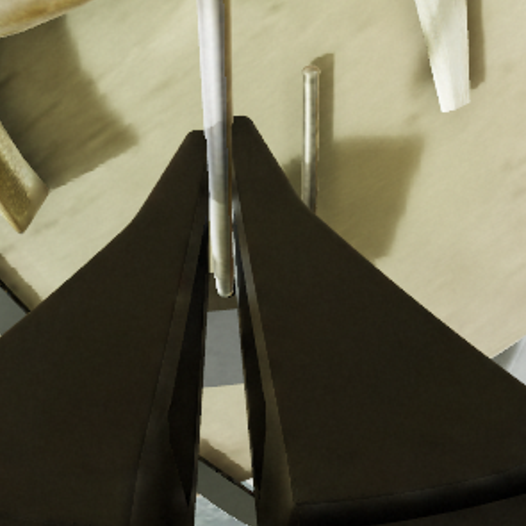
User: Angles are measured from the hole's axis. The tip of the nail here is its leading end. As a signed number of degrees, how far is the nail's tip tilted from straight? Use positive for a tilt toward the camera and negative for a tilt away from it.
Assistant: -15°

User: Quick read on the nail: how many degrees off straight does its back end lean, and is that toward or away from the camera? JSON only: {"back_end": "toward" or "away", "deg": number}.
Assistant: {"back_end": "toward", "deg": 15}

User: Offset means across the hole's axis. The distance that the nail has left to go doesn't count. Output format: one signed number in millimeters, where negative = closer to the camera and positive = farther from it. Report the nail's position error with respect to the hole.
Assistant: -10

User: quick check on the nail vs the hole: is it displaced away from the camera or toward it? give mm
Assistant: toward the camera, 10 mm

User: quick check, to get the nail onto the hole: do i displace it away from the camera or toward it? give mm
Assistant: away from the camera, 10 mm
